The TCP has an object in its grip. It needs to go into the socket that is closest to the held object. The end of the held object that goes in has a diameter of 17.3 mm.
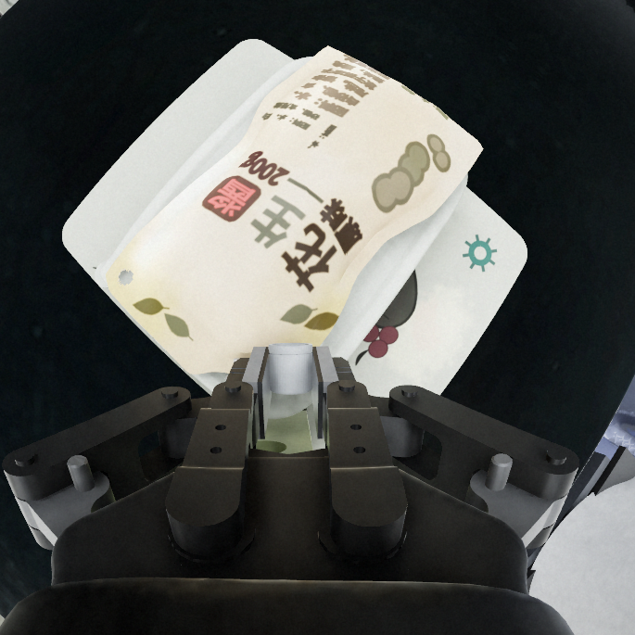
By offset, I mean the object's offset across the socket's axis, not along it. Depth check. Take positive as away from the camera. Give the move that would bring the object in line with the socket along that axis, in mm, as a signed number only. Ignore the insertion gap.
+4.0
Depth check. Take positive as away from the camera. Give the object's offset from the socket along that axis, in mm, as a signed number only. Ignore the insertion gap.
-4.0
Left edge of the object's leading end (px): [269, 391]
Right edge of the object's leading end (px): [312, 390]
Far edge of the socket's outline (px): [265, 440]
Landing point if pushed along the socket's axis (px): [291, 450]
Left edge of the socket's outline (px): [243, 447]
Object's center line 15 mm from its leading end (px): [290, 354]
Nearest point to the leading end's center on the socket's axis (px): [263, 389]
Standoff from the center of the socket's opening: 25.2 mm
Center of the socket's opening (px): [265, 447]
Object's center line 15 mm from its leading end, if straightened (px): [290, 354]
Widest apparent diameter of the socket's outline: 44 px
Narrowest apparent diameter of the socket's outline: 14 px
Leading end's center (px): [291, 391]
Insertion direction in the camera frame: [0.01, 0.98, -0.18]
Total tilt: 1°
